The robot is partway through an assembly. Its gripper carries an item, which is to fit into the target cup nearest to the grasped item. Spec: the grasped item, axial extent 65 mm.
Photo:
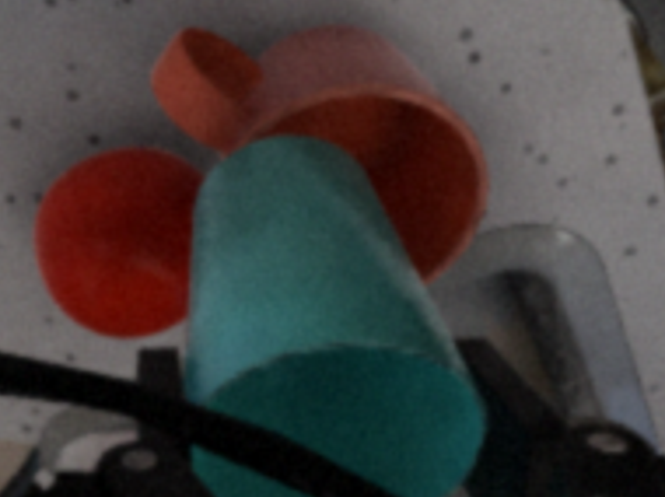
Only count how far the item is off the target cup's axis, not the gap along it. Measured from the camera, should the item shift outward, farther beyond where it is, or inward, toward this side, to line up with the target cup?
Outward
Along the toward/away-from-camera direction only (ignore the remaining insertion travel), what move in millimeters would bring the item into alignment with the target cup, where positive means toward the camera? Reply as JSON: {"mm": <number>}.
{"mm": -6.4}
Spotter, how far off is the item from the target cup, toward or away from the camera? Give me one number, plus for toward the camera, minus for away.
+6.4 mm
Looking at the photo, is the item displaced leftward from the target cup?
Yes
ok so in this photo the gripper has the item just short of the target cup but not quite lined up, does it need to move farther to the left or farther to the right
farther to the right
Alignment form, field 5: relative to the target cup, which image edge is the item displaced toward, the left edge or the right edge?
Left edge
